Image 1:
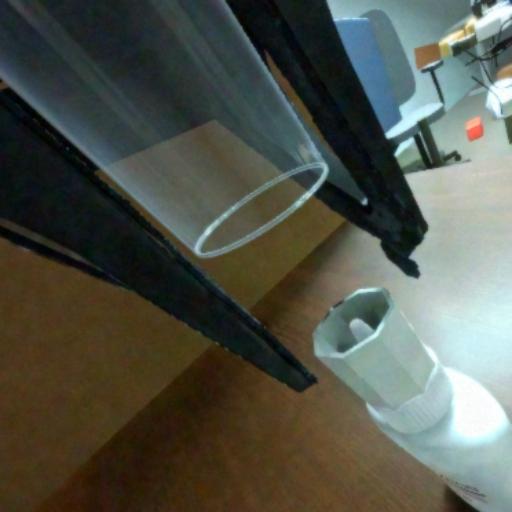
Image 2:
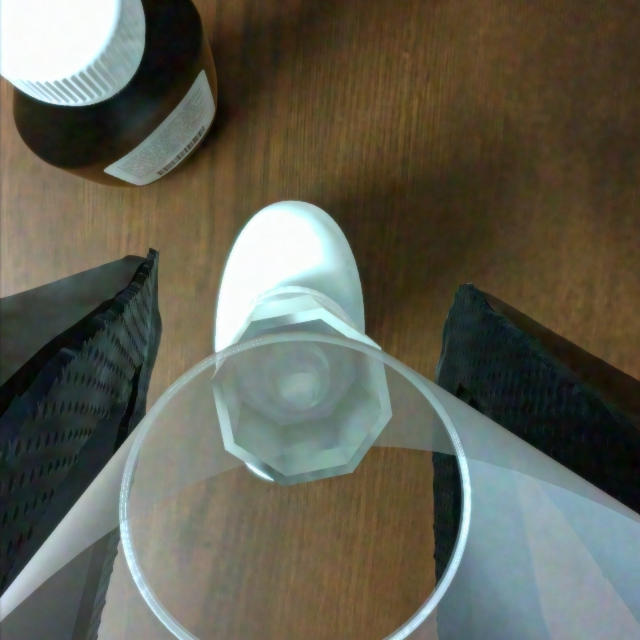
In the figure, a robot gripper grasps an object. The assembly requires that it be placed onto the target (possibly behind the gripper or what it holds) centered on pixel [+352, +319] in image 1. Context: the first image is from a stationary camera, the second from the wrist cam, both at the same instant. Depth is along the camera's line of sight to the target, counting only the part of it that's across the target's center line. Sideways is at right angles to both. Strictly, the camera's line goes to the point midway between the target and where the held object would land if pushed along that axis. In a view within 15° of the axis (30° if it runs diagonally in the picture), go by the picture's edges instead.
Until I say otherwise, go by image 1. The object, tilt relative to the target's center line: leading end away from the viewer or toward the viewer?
Away

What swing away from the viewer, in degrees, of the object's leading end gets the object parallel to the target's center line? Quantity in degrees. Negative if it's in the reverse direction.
-3

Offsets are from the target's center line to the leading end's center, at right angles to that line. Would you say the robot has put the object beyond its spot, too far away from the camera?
Yes

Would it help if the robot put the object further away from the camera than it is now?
No
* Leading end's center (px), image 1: [263, 207]
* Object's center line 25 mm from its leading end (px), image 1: [136, 54]
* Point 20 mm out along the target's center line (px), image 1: [300, 260]
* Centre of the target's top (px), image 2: [303, 398]
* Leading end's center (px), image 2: [299, 506]
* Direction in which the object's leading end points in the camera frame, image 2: [-0.09, -0.06, 0.99]
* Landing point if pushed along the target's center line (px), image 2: [288, 413]
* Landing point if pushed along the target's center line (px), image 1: [351, 313]

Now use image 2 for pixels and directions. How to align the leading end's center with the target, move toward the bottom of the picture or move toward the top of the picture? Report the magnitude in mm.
Up, 2.1 mm

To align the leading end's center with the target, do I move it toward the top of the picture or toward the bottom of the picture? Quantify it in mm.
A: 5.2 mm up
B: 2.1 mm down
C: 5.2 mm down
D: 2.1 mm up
D
